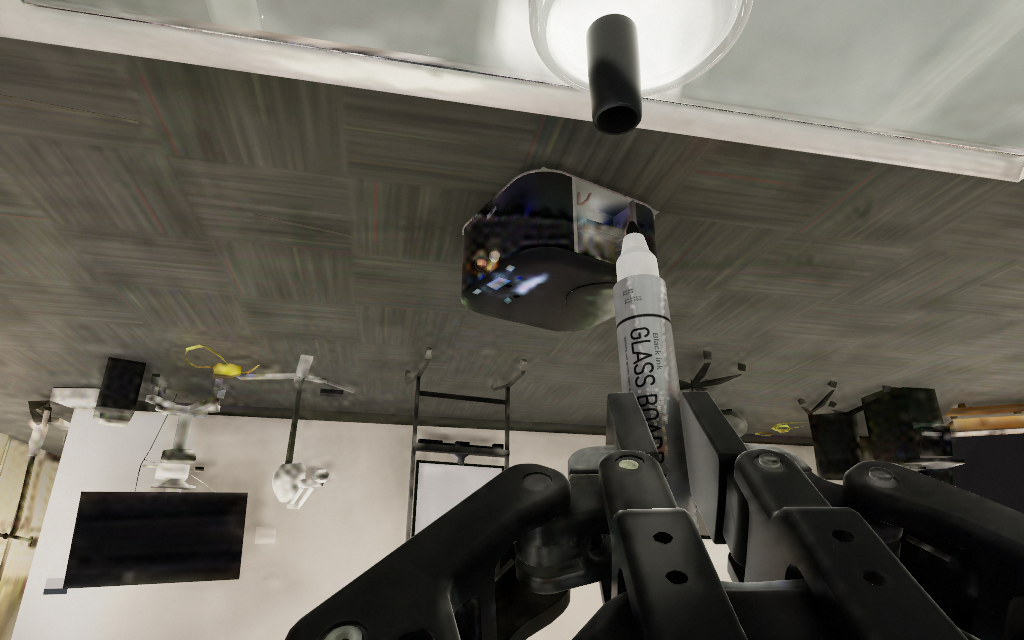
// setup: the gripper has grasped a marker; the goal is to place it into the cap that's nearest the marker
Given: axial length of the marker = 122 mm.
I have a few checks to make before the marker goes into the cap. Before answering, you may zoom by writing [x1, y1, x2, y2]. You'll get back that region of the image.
[430, 40, 750, 360]
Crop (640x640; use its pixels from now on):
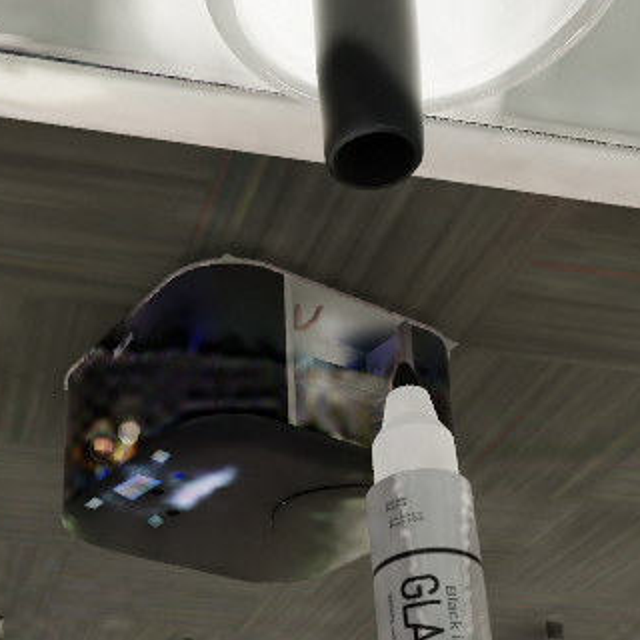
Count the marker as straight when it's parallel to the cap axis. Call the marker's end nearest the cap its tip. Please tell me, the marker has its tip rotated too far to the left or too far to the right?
Too far to the left.
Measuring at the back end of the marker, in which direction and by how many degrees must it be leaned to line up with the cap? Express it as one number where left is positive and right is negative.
+2°
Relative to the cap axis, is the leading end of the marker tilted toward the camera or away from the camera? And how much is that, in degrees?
away, 5°
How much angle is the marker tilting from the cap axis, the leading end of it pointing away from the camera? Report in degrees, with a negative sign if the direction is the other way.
5
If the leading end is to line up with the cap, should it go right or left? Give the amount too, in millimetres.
left, 2.3 mm
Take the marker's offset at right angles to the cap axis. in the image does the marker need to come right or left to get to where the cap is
left
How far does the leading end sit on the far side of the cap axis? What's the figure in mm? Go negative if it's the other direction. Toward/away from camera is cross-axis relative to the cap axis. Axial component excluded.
7.4
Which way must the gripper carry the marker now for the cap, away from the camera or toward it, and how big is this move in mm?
Toward the camera, 7.4 mm.
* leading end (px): [403, 363]
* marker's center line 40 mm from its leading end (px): [429, 589]
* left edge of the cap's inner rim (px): [333, 165]
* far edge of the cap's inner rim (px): [376, 186]
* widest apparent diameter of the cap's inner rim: 83 px
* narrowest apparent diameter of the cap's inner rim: 53 px
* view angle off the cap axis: 51°
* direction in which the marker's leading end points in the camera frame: [-0.01, -0.89, 0.46]
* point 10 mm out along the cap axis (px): [378, 210]
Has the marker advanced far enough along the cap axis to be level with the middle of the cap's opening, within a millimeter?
no
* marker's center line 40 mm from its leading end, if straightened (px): [421, 599]
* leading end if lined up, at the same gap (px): [387, 340]
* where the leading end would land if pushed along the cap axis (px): [390, 186]
